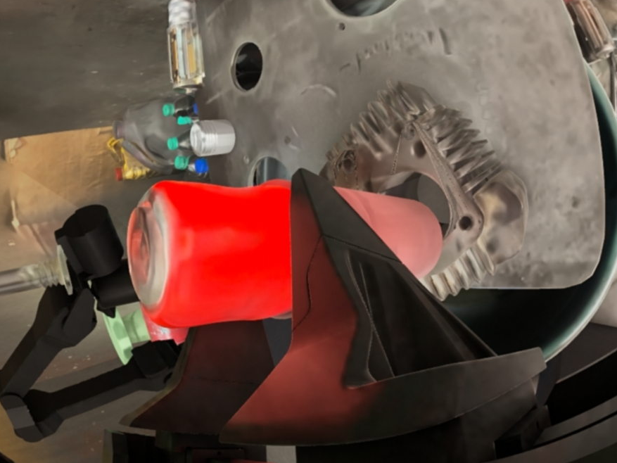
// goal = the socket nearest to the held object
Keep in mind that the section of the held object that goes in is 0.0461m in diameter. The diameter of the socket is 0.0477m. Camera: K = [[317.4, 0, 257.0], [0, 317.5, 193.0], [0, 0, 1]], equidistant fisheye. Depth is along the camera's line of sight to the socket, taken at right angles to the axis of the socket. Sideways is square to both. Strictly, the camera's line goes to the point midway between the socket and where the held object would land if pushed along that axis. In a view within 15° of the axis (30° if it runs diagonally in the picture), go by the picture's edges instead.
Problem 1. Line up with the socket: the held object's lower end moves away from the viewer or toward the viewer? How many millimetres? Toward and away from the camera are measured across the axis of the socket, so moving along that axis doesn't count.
8 mm toward

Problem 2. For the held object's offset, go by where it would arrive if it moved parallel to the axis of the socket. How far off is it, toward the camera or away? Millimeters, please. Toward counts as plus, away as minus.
-8 mm

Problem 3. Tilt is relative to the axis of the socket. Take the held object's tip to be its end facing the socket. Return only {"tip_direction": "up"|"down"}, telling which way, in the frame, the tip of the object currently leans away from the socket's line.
{"tip_direction": "down"}

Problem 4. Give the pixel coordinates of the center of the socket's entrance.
(410, 213)

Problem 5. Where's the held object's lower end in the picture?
(404, 240)

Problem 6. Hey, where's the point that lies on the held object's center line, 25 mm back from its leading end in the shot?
(382, 242)

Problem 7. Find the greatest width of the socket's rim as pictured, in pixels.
83

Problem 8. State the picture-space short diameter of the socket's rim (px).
73

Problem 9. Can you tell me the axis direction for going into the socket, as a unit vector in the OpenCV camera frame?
[0.76, -0.17, 0.62]

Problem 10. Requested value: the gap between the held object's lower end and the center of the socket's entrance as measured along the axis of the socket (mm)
8

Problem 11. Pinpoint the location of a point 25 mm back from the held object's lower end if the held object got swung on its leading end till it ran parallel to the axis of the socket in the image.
(383, 255)

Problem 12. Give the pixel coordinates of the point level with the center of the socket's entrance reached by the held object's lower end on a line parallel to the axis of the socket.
(410, 236)

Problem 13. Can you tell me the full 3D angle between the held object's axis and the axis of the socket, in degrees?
15
